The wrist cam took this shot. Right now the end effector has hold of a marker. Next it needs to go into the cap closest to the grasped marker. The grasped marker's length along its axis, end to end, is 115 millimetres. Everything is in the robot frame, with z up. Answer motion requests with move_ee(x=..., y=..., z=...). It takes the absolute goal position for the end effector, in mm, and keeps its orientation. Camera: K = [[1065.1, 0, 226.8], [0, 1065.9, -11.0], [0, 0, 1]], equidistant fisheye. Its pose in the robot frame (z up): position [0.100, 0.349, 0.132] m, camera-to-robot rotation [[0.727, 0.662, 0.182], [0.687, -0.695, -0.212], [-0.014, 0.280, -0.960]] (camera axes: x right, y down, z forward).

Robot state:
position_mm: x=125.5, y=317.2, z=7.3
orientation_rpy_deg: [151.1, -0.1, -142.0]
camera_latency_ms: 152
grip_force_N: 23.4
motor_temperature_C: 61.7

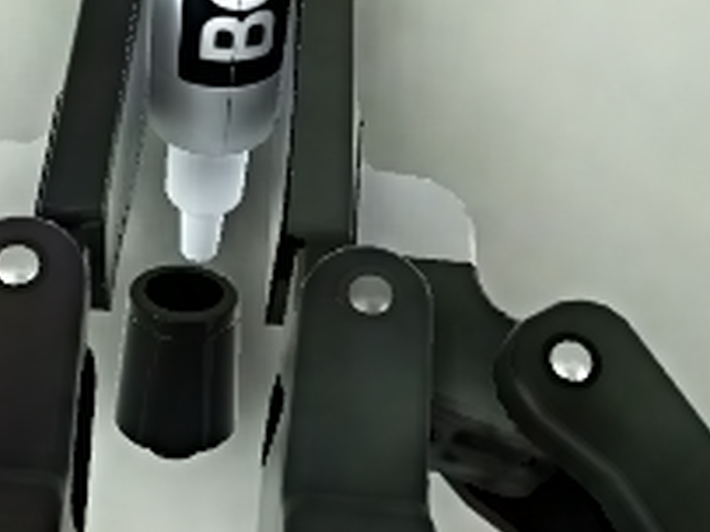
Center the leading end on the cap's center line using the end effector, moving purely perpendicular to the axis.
move_ee(x=124.2, y=316.2, z=13.2)
